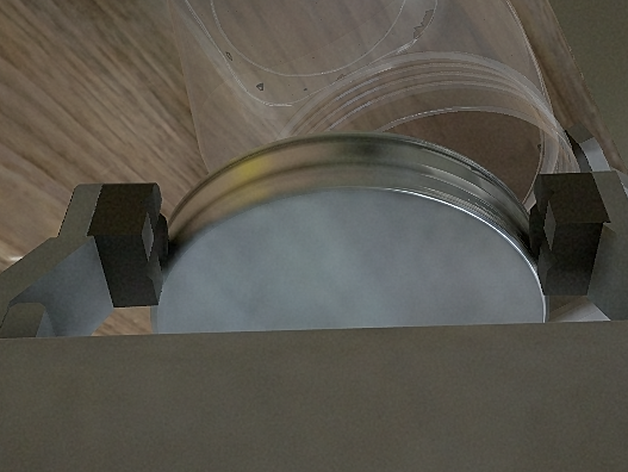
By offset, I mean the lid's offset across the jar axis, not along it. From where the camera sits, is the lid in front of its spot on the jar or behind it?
in front
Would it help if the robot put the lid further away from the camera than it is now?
Yes
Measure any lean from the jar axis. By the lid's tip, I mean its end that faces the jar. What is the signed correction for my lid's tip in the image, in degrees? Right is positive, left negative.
-13°
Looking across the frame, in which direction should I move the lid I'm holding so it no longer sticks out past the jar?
To the right.
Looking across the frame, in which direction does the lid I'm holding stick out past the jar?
To the left.
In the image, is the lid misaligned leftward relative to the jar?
Yes
